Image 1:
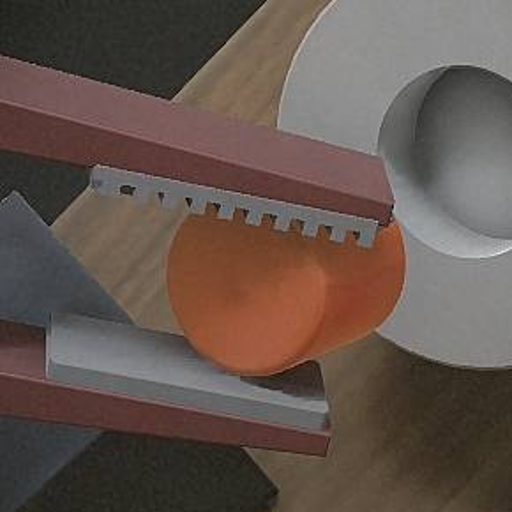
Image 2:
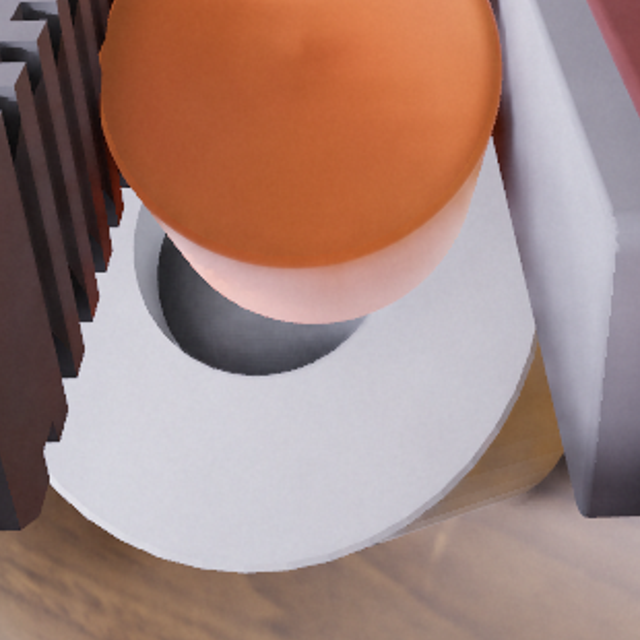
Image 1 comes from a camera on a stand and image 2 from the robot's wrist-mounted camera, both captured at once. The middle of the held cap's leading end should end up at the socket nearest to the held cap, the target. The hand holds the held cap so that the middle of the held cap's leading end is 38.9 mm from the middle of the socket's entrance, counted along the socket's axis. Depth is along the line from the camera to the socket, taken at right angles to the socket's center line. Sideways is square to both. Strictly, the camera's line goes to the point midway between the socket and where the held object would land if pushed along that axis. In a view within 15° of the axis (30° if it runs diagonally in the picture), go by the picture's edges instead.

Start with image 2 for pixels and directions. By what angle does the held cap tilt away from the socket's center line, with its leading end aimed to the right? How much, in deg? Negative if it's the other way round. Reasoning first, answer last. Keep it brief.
Leading end at [316, 155]
20 mm back along its center line: [301, 74]
If it were straight, that would be at [299, 60]
The difference has a component of 2.7 px to the right
At about 14.45 px/mm, that's 2.7 / 14.45 = 0.2 mm
Its back end leans asin(0.2 / 20) = 1° that way, so its leading end points to the left
Answer: -1
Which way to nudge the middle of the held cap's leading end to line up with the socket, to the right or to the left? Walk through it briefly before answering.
Leading end at [316, 155], socket at [262, 234]
Gap along the axis ≈ 38.9 mm
Pushed straight in, it lands at [335, 262]
Its miss has a component of 73.6 px to the right
Scale that way ≈ 8.25 px/mm
Offset = 73.6 / 8.25 = 8.9 mm
Answer: Left
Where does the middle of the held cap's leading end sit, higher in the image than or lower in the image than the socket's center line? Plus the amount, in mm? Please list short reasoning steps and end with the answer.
Leading end at [316, 155], socket at [262, 234]
Gap along the axis ≈ 38.9 mm
Pushed straight in, it lands at [335, 262]
Its miss has a component of 27.8 px toward the bottom of the picture
Scale that way ≈ 8.45 px/mm
Offset = 27.8 / 8.45 = 3.3 mm
Answer: 3.3 mm lower
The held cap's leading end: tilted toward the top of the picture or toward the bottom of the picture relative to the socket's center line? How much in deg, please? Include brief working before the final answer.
Leading end at [316, 155]
20 mm back along its center line: [301, 74]
If it were straight, that would be at [299, 60]
The difference has a component of 14.2 px toward the bottom of the picture
At about 13.4 px/mm, that's 14.2 / 13.4 = 1.1 mm
Its back end leans asin(1.1 / 20) = 3° that way, so its leading end points toward the top of the picture
Answer: 3 deg up
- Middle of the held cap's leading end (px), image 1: [326, 253]
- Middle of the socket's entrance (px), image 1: [465, 162]
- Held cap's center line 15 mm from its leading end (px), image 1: [275, 273]
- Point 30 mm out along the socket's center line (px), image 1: [386, 196]
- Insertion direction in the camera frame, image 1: [0.43, -0.17, 0.88]
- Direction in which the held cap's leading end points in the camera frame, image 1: [0.48, -0.16, 0.86]
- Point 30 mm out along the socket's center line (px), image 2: [229, 153]
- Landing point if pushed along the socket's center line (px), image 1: [432, 204]
